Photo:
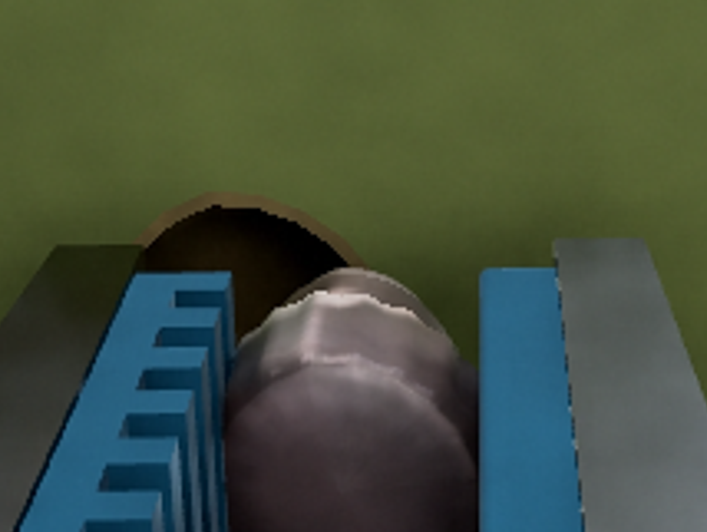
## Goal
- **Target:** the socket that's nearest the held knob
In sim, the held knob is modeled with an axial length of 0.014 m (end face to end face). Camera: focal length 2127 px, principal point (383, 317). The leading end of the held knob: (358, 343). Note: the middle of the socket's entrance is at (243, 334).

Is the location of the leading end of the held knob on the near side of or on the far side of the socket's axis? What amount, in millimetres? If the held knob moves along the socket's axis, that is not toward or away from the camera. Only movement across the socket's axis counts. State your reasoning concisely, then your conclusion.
Leading end at (358, 343), socket at (243, 334)
Gap along the axis ≈ 7.2 mm
Pushed straight in, it lands at (364, 283)
Its miss has a component of 69.3 px to the near side
Scale that way ≈ 19.47 px/mm
Offset = 69.3 / 19.47 = 3.6 mm
Final answer: near side, 3.6 mm
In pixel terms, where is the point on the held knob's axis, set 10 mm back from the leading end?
(347, 444)
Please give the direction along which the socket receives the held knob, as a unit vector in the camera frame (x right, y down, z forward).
[0.03, -0.39, 0.92]
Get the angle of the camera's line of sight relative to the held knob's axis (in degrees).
24°
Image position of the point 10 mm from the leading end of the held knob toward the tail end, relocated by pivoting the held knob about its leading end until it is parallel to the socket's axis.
(349, 443)
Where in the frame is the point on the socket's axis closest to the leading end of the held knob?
(229, 397)
